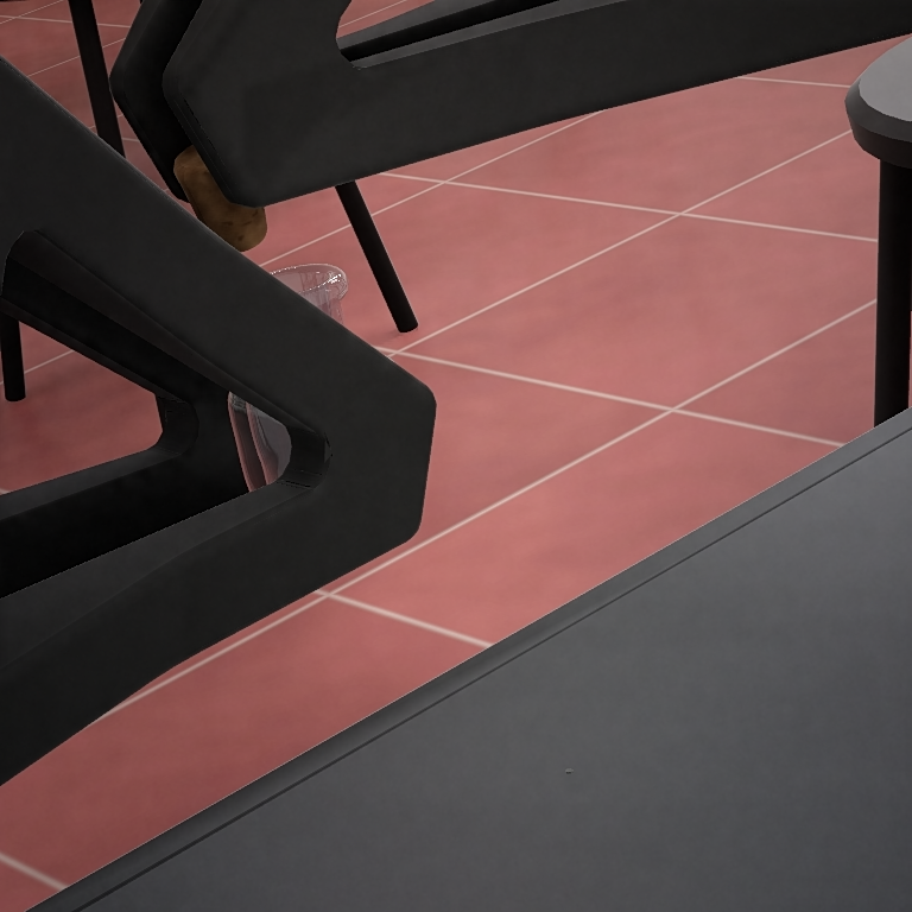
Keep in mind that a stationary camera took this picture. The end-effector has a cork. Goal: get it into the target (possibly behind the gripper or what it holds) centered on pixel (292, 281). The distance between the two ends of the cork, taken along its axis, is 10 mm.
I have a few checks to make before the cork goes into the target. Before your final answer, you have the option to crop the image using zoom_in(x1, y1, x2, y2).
zoom_in(140, 200, 380, 440)
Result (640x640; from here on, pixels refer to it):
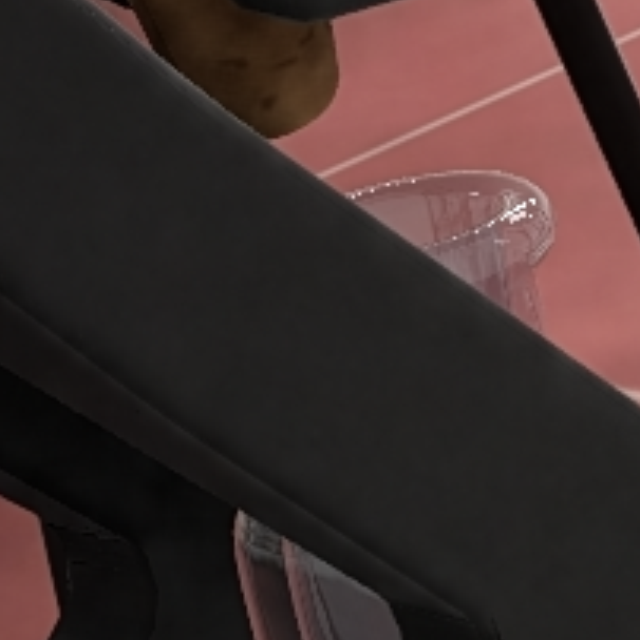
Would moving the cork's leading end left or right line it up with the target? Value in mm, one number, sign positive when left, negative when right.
-3.8
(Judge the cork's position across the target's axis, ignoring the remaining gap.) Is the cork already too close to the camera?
Yes
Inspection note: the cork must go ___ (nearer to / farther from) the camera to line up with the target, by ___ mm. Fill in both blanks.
Farther from, 3.9 mm
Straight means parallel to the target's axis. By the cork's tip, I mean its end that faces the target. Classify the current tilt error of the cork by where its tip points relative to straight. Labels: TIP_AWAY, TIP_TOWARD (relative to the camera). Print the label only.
TIP_AWAY
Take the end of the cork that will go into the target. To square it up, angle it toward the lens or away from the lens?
Toward the lens
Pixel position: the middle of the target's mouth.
[405, 217]
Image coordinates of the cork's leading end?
[268, 116]
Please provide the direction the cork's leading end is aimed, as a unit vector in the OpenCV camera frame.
[0.21, 0.83, 0.51]
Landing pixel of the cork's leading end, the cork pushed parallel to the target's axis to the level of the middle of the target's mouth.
[309, 275]
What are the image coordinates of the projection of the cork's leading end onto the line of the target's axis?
[366, 61]
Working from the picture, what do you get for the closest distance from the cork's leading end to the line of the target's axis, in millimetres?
5.4
